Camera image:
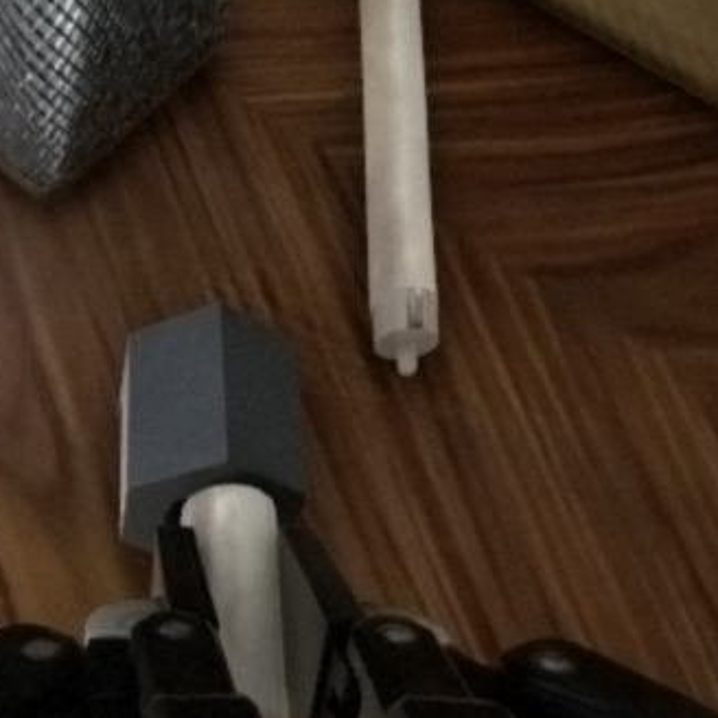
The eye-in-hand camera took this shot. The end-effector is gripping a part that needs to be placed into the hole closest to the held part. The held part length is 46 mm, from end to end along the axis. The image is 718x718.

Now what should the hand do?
Swing the part's tail end 4 degrees nearer to the camera, pivoting on its leading end. Shift the part 3 mm to the left and 9 mm further from the camera. Then slide it straight in.
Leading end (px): (226, 504)
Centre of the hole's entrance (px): (210, 520)
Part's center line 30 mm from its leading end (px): (233, 653)
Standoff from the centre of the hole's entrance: 2 mm
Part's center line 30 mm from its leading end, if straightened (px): (232, 648)
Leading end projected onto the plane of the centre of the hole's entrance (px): (225, 495)
